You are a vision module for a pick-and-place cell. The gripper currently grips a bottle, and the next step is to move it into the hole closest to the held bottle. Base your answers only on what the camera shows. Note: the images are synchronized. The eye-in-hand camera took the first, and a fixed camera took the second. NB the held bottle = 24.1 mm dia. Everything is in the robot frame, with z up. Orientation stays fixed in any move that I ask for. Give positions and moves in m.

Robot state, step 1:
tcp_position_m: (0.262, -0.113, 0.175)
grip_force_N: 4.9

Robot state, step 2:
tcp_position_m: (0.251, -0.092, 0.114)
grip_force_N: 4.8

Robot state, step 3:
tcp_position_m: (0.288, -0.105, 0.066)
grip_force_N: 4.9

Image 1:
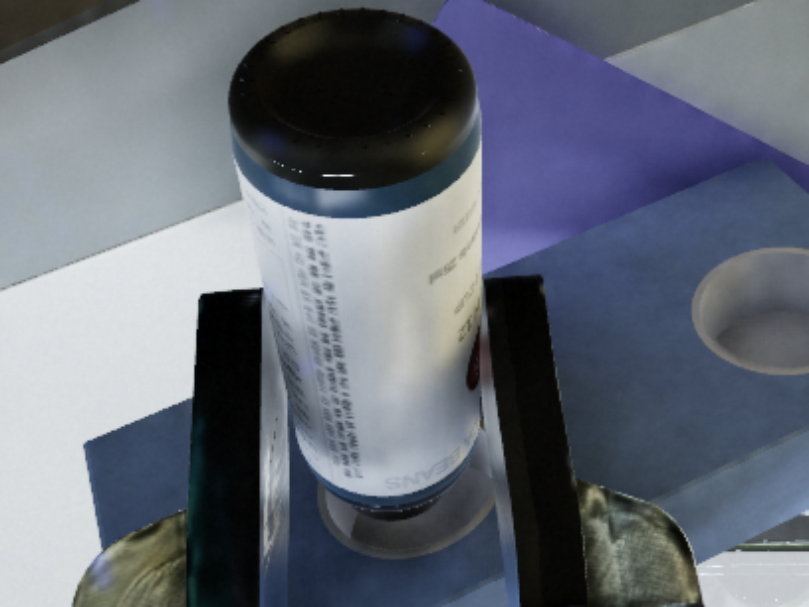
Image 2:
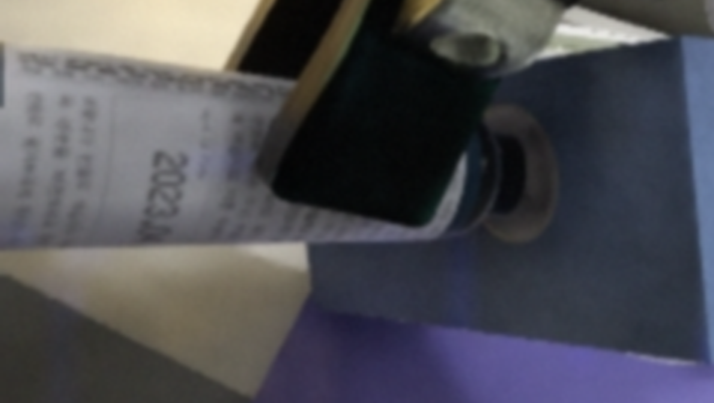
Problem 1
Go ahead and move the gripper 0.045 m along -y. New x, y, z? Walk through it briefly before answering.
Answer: Now at (0.288, -0.105, 0.066)
Move by (0.000, -0.045, 0.000)
x: 0.288 + 0.000 = 0.288
y: -0.105 - 0.045 = -0.150
z: 0.066 + 0.000 = 0.066
=> (0.288, -0.150, 0.066)

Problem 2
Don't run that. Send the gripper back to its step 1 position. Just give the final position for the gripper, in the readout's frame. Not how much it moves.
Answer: (0.262, -0.113, 0.175)
